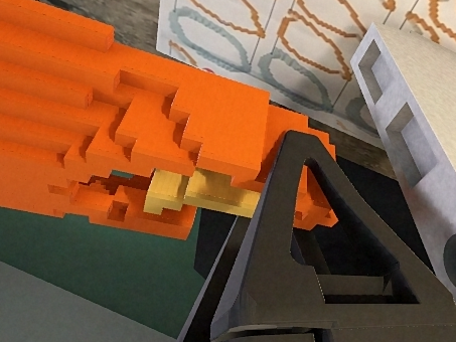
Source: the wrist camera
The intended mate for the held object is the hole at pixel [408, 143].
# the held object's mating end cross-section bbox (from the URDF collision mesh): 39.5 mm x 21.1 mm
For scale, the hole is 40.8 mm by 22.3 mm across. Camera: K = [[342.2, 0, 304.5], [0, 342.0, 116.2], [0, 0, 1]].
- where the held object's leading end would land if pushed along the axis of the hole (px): (404, 190)
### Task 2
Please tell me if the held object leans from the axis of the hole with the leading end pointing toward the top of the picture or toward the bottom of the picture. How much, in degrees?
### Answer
down, 8 degrees
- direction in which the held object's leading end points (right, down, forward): [0.92, 0.29, 0.28]
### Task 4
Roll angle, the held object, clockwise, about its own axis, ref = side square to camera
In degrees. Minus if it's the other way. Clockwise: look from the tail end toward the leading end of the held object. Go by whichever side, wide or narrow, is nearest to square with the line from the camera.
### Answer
-36
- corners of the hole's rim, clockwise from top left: (406, 101), (438, 162), (410, 189), (385, 129)
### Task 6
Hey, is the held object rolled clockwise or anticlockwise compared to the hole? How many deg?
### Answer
clockwise, 4 degrees
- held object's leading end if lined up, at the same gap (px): (339, 132)
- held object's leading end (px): (333, 183)
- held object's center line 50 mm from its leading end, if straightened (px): (225, 172)
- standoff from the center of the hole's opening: 40 mm
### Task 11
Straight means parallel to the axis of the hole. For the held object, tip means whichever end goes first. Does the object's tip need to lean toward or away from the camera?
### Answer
It needs to lean away from the camera.
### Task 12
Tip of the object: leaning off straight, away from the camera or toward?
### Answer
Toward
